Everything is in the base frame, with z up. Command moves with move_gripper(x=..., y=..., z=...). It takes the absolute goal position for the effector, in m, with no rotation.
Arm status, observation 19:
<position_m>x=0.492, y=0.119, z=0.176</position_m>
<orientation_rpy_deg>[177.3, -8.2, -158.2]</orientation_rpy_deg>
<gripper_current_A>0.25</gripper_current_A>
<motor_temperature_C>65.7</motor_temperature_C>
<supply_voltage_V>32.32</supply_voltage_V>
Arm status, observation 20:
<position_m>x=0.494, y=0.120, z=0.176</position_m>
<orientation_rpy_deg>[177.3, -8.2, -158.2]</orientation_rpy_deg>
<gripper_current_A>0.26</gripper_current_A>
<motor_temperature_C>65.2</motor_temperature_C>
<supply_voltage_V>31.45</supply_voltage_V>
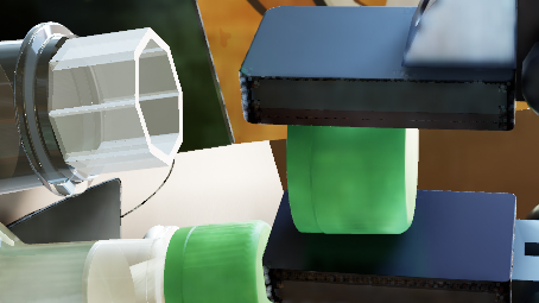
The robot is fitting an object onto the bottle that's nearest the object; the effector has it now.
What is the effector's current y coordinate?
0.120
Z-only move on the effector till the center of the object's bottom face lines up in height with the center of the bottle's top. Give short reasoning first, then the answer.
Now at x=0.494, y=0.120, z=0.176
Move by x=0.000, y=0.000, z=-0.018
x: 0.494 + 0.000 = 0.494
y: 0.120 + 0.000 = 0.120
z: 0.176 - 0.018 = 0.158
Answer: move_gripper(x=0.494, y=0.120, z=0.158)
